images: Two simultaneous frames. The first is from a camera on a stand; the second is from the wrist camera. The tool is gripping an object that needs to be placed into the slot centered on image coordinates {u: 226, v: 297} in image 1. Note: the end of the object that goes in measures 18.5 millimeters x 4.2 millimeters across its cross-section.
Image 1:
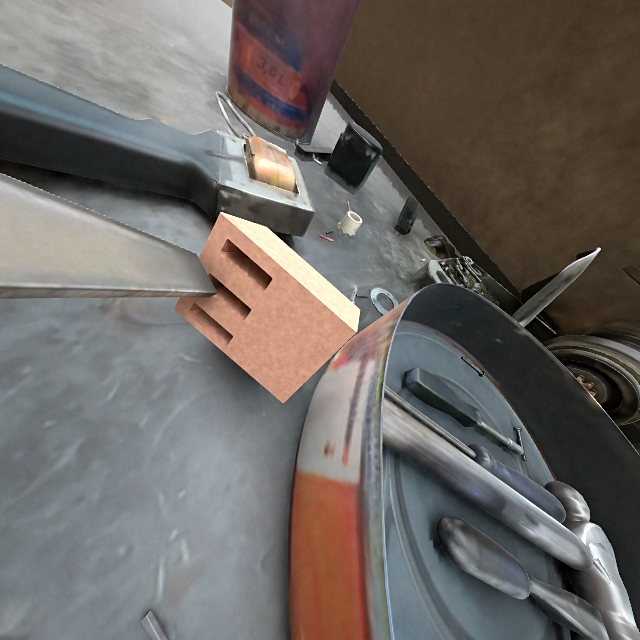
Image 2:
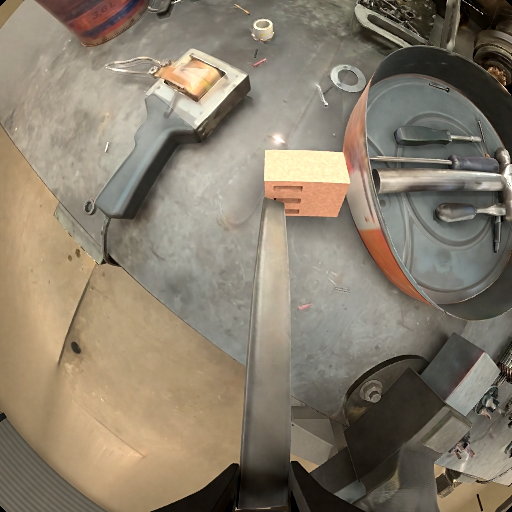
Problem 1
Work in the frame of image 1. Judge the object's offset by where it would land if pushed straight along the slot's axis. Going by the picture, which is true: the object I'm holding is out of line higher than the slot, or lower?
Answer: higher

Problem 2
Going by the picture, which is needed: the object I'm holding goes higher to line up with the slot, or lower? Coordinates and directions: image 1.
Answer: lower

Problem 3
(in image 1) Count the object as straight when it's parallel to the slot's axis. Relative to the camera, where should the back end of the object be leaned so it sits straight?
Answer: Away from the camera

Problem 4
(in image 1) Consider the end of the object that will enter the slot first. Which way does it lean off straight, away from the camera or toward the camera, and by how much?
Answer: Away from the camera, 12°

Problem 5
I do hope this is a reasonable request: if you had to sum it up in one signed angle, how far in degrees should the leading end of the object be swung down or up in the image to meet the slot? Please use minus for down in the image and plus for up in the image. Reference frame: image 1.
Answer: +10°

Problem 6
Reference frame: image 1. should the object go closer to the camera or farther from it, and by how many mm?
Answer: closer to the camera, 5.3 mm

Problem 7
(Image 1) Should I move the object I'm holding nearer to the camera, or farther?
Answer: I should move it nearer.

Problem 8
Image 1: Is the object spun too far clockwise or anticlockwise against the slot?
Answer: clockwise

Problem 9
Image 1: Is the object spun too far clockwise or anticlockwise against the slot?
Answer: clockwise
